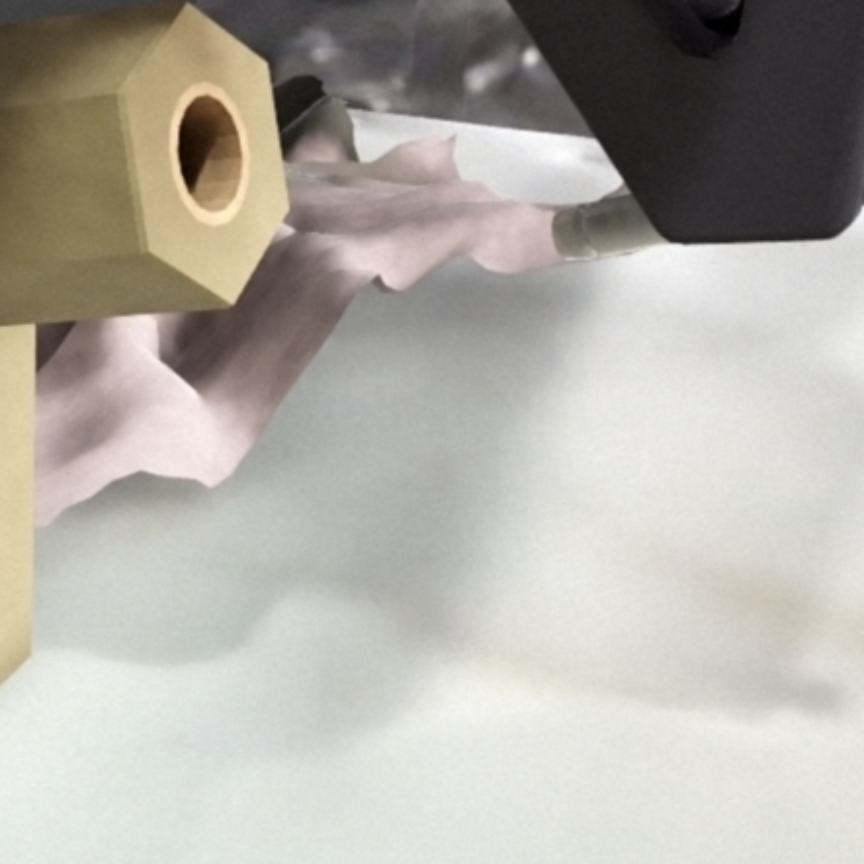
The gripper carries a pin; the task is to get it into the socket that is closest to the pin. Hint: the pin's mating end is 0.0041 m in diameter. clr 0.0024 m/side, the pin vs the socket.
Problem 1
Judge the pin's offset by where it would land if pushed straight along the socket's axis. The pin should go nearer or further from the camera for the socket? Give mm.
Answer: Nearer, 9.2 mm.
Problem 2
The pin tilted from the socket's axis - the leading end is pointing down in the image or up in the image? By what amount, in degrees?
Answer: Down, 5°
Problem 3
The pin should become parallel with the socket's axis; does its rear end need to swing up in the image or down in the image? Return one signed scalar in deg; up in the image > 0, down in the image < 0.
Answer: -5
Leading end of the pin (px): x=563, y=235
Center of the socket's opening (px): x=210, y=153
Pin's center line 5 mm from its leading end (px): x=622, y=224
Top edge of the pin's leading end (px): x=558, y=209
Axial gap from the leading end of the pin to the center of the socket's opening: 24.3 mm
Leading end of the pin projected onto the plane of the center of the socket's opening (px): x=284, y=260
